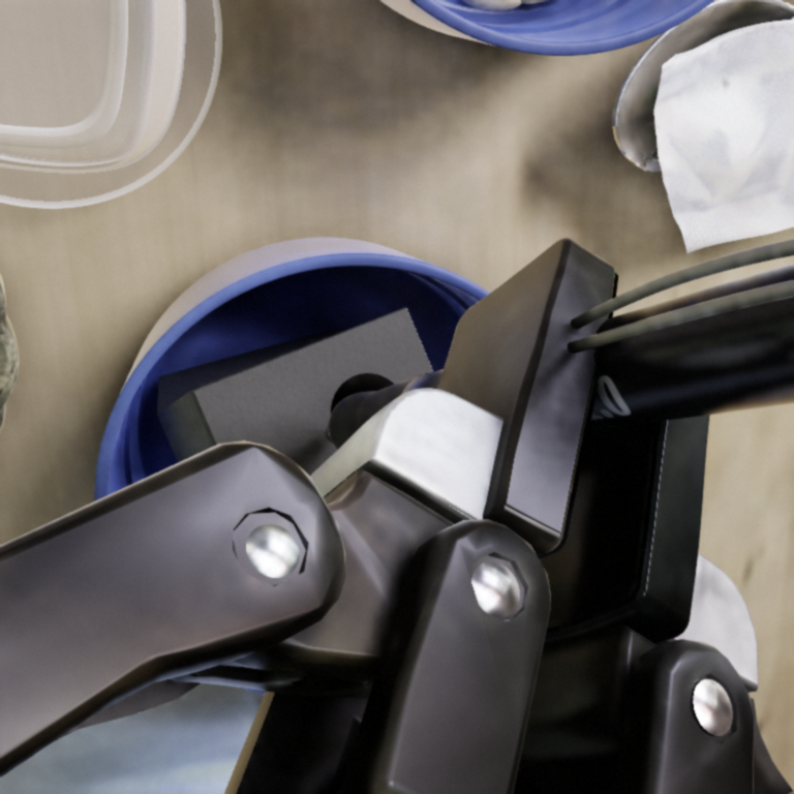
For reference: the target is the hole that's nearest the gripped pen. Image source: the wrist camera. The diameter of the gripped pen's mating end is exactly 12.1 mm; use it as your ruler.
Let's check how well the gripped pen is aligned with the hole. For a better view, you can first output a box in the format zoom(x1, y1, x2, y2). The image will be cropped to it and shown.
zoom(220, 270, 500, 550)
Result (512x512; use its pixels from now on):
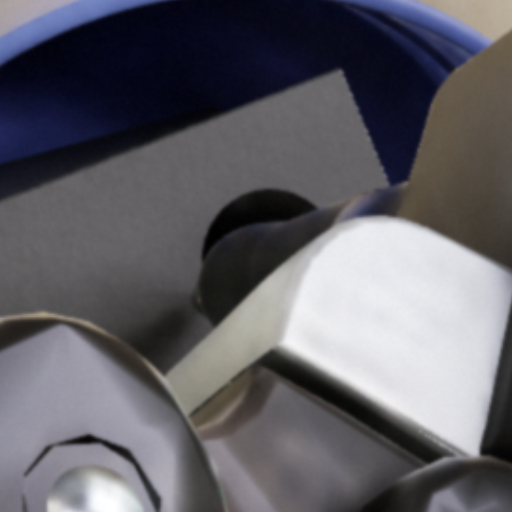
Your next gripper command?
Shift the gripped pen 10.2 mm away from the camera. Then guide it straight in.
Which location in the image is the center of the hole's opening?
(274, 265)
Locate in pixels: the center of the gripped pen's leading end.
(203, 298)
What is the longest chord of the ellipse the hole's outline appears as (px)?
154 px
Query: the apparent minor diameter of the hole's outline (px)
141 px
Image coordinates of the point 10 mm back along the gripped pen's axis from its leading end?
(235, 291)
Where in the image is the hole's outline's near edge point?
(205, 286)
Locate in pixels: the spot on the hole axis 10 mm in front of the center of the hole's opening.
(310, 253)
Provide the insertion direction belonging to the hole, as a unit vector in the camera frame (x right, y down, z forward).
[-0.40, 0.14, 0.90]
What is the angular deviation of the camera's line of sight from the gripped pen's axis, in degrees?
20°
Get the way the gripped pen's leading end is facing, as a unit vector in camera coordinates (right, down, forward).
[-0.39, 0.11, 0.91]
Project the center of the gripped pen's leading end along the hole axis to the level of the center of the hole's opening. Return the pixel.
(195, 301)
